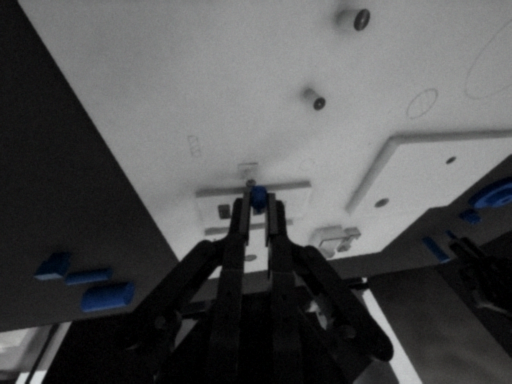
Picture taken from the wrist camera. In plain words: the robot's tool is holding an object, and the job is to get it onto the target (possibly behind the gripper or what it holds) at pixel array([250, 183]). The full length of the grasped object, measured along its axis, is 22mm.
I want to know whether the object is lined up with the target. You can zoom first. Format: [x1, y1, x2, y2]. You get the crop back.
[200, 130, 300, 230]
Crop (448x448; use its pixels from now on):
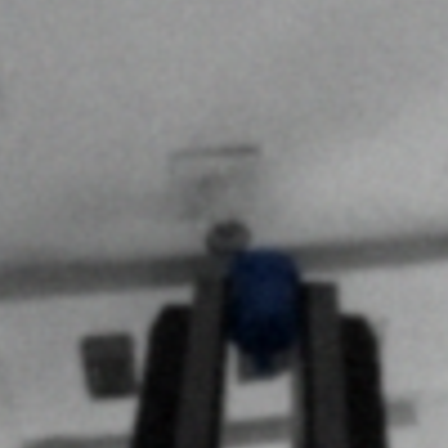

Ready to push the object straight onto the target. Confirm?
Not yet. Swing the object's back end 12° right, pivoting on its leading end. Move the object 5.1 mm left and 6.3 mm toward the camera. Then guide it straight on.
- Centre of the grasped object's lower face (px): (263, 272)
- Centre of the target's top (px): (228, 240)
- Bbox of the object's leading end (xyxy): [226, 247, 301, 296]
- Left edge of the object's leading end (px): (226, 275)
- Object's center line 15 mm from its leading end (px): (261, 335)
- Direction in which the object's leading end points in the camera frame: [0.04, -0.76, 0.65]
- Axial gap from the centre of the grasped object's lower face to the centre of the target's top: 4.5 mm
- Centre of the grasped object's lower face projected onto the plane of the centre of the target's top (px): (259, 256)
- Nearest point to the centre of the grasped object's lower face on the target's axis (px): (231, 256)
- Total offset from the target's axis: 8.1 mm
